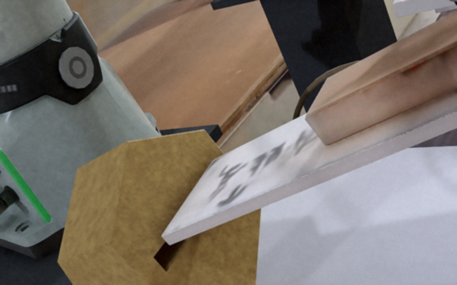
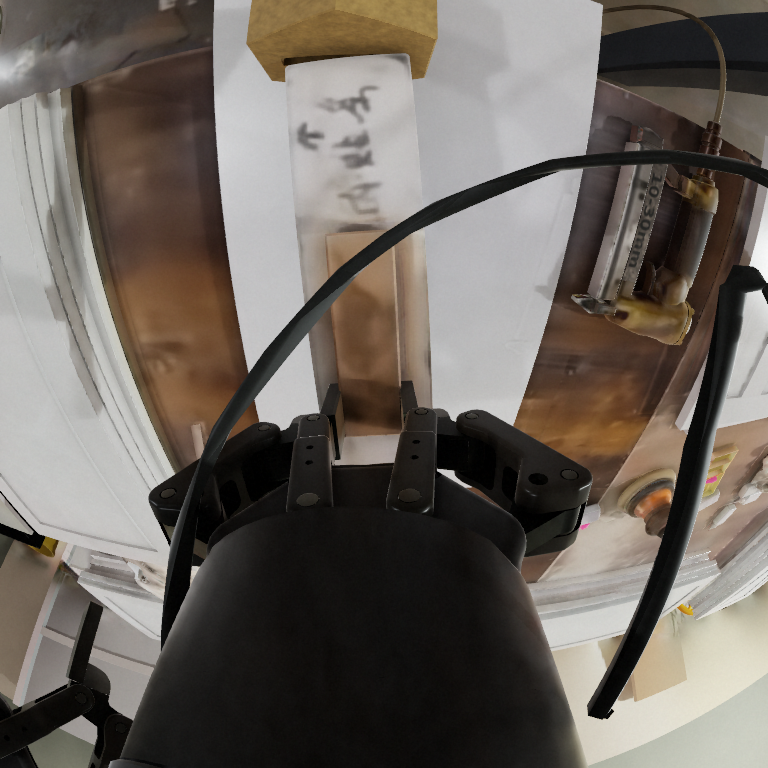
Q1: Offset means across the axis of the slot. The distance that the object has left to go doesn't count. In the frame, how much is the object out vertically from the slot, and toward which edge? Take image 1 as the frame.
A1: 8.6 mm, toward the top edge

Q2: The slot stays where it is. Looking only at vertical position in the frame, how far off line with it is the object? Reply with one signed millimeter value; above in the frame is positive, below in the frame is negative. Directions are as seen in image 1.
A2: +8.6 mm

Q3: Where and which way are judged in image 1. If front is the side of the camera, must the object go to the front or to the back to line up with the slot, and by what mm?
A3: To the back, 1.6 mm.

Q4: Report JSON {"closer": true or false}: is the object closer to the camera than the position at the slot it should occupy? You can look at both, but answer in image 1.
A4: {"closer": true}

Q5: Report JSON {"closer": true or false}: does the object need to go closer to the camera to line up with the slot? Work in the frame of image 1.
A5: {"closer": false}

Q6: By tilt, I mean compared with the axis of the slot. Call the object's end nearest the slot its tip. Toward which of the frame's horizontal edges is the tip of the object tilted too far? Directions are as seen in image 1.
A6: Toward the bottom edge

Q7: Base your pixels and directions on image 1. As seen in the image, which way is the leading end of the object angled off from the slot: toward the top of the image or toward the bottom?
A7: bottom

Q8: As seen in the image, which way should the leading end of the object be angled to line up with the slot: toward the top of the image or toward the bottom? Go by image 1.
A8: top

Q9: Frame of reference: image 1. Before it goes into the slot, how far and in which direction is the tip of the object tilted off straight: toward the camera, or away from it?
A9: 4° toward the camera
